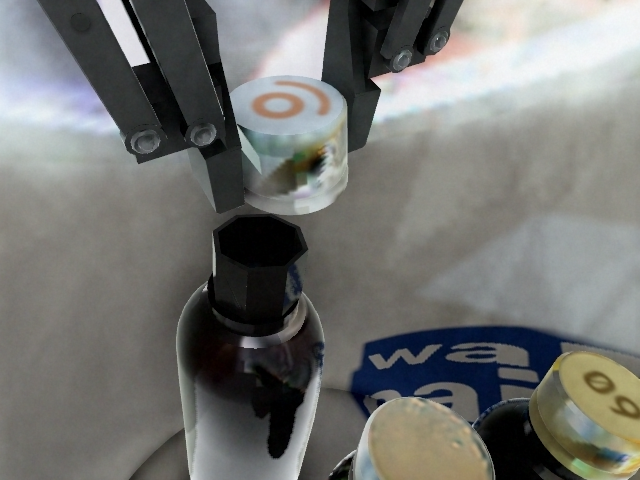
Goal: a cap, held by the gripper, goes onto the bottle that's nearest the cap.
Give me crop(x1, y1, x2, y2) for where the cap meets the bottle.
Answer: crop(150, 30, 410, 290)
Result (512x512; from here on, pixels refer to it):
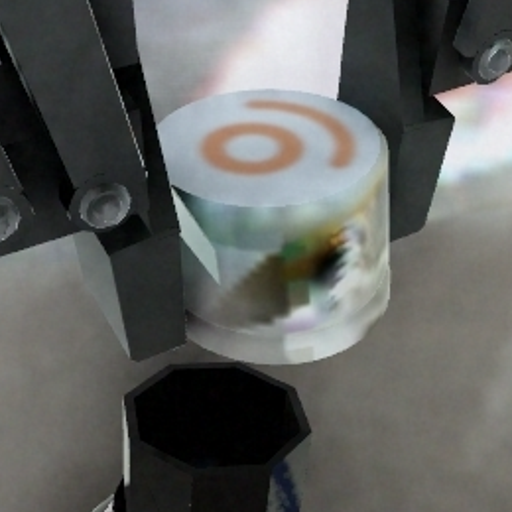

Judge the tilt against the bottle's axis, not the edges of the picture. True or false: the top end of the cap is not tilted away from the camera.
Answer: True

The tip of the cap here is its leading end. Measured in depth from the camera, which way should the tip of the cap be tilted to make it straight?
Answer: Toward the camera

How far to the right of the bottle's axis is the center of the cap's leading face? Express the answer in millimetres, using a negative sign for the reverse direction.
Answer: 6.1

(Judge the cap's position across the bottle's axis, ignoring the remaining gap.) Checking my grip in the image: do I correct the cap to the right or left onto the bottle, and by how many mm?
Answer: Left, 6.1 mm

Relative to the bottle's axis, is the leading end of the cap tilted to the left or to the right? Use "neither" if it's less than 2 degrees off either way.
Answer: right

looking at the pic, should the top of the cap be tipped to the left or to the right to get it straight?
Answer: right

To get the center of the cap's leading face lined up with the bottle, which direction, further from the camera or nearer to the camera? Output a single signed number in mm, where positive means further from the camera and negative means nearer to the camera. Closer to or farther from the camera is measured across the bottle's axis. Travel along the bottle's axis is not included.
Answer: -8.7

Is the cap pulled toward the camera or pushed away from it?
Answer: pushed

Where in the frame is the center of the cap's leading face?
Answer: [274, 285]

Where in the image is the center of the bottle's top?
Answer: [218, 413]

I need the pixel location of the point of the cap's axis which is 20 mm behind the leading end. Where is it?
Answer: [266, 151]

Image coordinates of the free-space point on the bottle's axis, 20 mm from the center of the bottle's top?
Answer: [226, 286]

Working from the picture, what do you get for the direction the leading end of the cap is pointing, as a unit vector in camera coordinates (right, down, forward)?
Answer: [-0.01, 0.69, 0.72]

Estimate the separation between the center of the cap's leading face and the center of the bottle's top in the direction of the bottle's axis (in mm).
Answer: 15.9 mm

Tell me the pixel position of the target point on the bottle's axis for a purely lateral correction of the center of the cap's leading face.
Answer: [225, 314]

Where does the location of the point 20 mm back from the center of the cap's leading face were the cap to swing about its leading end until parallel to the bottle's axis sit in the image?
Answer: [289, 141]

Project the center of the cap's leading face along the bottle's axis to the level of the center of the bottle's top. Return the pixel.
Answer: [264, 381]
